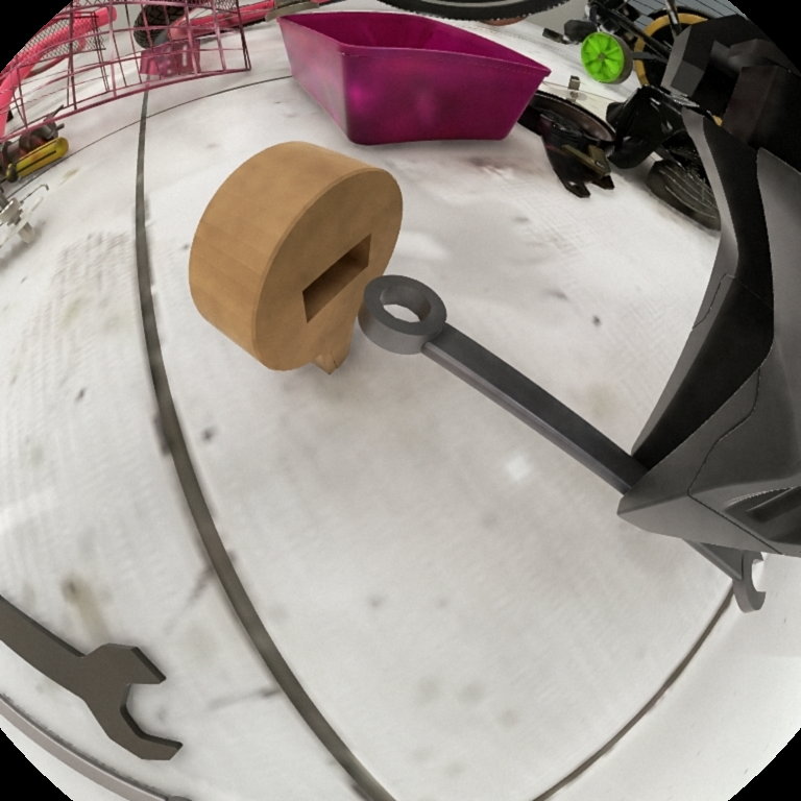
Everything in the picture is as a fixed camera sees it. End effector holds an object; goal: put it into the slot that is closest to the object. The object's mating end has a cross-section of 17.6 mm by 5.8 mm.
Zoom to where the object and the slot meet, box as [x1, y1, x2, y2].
[160, 140, 620, 600]
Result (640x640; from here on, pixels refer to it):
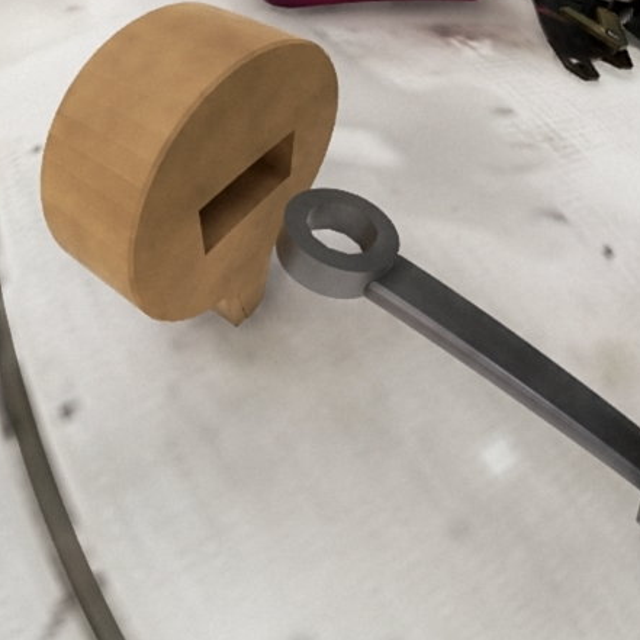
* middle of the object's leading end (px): (289, 211)
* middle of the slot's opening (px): (249, 190)
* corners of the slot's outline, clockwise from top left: (198, 210), (295, 128), (290, 175), (205, 255)
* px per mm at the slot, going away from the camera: 2.6
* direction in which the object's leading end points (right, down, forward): [-0.83, -0.55, 0.06]
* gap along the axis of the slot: 8.7 mm
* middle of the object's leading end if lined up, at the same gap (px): (293, 215)
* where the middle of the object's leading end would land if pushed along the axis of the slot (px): (245, 185)

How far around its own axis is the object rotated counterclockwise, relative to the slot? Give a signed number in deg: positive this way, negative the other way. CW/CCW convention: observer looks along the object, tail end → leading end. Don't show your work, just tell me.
-13

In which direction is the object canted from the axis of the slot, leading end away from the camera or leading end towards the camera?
towards

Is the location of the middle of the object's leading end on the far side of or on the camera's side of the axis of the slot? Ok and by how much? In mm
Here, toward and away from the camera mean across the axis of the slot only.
2.5 mm to the camera's side
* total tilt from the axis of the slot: 3°
